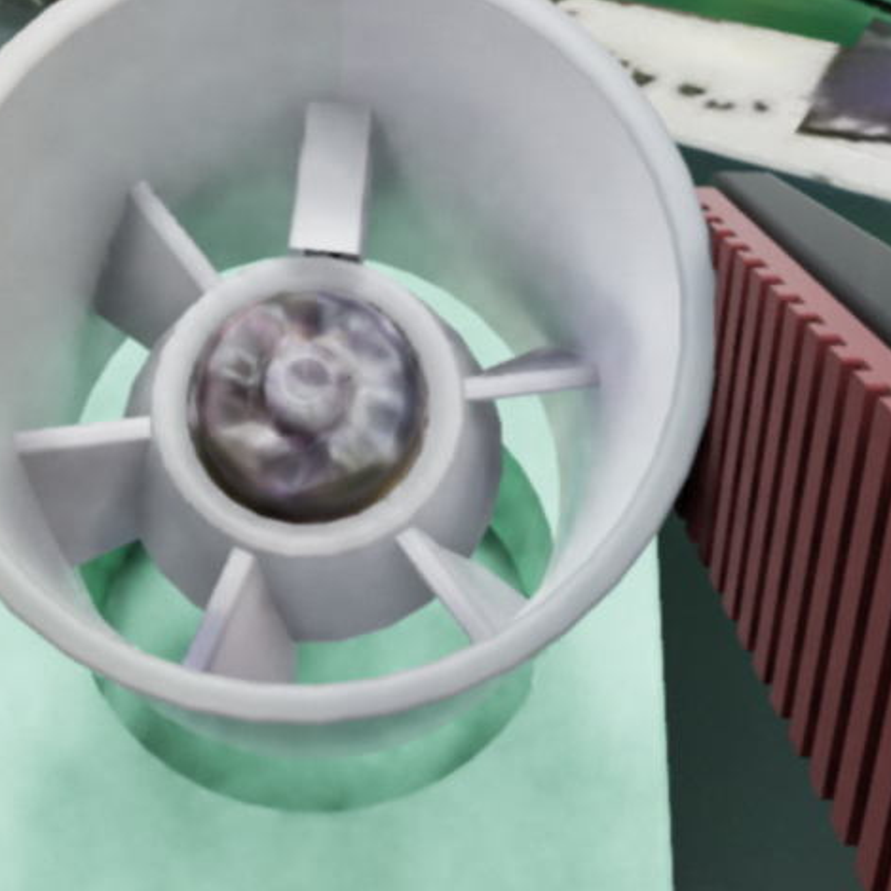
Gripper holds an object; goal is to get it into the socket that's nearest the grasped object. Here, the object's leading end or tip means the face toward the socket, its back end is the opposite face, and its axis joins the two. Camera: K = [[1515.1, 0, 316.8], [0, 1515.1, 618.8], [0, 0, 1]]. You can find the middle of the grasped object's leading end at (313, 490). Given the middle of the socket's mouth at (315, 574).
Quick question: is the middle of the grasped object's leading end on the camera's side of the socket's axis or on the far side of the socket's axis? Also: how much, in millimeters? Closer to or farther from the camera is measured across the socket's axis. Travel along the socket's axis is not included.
0.2 mm to the camera's side
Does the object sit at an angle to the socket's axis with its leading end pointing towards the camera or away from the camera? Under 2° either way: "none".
away
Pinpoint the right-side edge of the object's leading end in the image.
(582, 480)
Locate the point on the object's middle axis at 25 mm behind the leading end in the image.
(308, 425)
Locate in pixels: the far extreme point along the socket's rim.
(307, 362)
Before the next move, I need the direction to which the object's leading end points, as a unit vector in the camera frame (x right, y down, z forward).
[0.01, 0.14, 0.99]
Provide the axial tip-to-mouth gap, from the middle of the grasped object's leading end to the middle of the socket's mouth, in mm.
23.3
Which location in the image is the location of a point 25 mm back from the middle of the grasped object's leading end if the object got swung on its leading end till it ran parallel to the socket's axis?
(308, 367)
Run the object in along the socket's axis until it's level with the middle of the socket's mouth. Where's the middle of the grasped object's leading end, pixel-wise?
(316, 576)
